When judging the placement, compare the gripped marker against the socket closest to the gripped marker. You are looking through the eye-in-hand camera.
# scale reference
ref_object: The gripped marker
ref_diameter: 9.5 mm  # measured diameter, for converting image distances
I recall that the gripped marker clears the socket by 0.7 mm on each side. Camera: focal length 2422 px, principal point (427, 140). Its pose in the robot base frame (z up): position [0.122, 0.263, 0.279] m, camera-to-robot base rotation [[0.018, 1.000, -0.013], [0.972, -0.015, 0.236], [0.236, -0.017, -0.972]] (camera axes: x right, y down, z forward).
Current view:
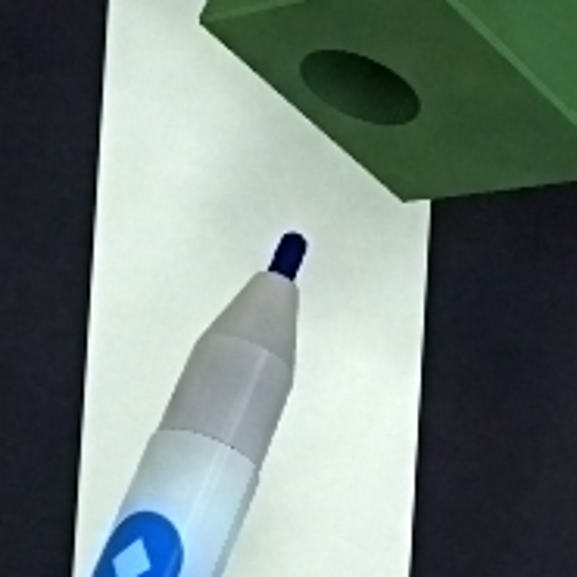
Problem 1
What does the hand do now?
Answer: Swing the gripped marker's back end 4° away from the viewer, pivoting on its leading end. Shift the gripped marker 6.4 mm toward the viewer. Then push it straight in.

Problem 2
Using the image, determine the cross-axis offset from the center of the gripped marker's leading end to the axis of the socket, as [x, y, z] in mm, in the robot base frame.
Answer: [-2.6, 0.0, 5.9]

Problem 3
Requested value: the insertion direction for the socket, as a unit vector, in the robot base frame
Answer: [-0.82, 0.45, -0.36]

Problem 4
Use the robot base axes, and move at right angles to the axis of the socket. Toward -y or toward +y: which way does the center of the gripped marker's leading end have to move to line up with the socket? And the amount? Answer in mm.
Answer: 0.0 mm
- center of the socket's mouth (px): (359, 88)
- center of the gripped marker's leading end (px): (297, 235)
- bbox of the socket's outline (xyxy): [299, 49, 420, 125]
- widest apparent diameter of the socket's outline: 129 px
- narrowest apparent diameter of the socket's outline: 61 px
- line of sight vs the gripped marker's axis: 62°
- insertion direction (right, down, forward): [0.34, -0.82, 0.47]
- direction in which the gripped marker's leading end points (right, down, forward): [0.31, -0.79, 0.52]

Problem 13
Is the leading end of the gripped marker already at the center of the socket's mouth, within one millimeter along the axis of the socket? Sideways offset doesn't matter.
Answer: no
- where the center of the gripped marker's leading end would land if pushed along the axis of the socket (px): (346, 120)
